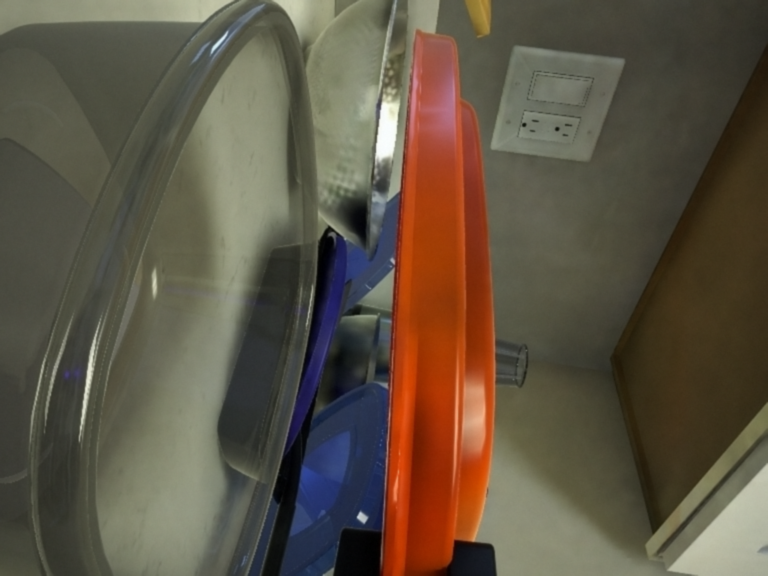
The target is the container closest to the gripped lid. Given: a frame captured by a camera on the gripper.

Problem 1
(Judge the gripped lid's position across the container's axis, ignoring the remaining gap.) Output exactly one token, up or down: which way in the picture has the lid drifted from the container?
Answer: up
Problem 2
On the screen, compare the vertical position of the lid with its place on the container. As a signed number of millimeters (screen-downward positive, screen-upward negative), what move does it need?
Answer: +1 mm
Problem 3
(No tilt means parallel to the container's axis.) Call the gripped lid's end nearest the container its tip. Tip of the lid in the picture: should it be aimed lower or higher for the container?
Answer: higher
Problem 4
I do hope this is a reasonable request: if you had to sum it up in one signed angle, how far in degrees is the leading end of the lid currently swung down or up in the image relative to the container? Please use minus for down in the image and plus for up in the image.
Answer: -5.0°
